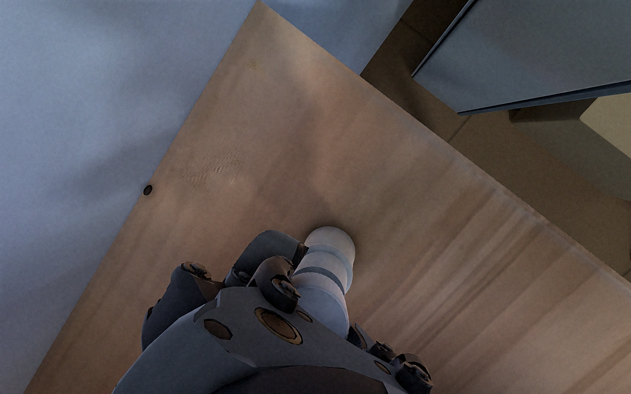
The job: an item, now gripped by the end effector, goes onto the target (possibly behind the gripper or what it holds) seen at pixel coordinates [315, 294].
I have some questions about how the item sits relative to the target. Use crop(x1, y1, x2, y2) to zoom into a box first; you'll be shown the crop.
crop(240, 240, 360, 360)
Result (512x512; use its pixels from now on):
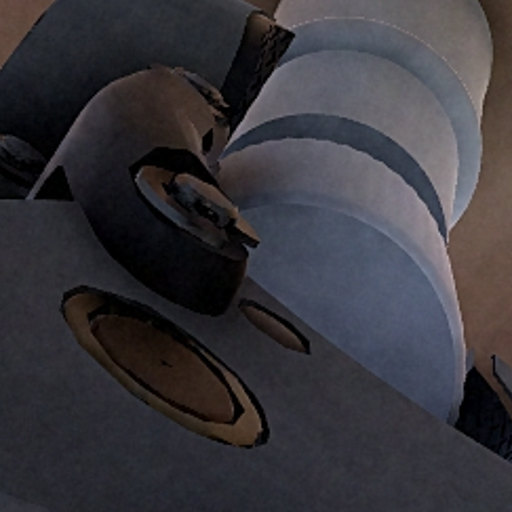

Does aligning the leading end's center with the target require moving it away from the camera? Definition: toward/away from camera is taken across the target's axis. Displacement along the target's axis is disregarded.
no

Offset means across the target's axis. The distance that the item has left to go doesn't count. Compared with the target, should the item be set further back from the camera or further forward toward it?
Further forward

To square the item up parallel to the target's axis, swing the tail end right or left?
left

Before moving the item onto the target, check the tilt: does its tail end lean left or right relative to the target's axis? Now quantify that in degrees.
4 degrees right

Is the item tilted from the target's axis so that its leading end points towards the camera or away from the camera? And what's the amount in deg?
13 degrees away

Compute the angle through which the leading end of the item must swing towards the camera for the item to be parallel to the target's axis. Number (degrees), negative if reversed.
13
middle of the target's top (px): [320, 231]
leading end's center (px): [299, 289]
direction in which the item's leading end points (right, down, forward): [0.02, -0.01, 1.00]
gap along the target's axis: 10.5 mm
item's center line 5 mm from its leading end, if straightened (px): [292, 311]
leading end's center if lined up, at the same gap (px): [306, 273]
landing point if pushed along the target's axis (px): [313, 246]
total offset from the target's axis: 2.2 mm
